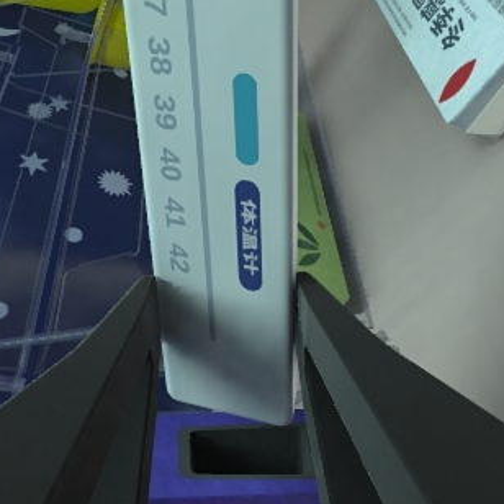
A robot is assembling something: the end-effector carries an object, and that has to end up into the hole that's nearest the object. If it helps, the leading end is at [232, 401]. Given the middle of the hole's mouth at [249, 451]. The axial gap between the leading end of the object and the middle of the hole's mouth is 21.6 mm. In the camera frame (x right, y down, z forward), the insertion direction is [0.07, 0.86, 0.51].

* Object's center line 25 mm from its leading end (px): [227, 312]
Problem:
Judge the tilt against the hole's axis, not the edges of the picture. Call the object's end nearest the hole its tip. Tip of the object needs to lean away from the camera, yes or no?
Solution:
Yes
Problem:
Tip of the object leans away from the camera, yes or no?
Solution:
No
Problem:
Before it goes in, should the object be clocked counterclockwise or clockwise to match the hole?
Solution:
counterclockwise
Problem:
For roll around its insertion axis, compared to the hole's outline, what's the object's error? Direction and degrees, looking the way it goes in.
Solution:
Clockwise 15°
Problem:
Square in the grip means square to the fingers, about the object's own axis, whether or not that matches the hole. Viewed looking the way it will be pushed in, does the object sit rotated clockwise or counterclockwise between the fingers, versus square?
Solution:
clockwise
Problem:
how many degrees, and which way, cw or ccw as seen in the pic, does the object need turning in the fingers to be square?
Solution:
14° ccw
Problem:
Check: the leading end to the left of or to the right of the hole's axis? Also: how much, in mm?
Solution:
3 mm left
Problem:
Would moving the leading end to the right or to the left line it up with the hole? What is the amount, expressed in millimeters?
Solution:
3 mm right
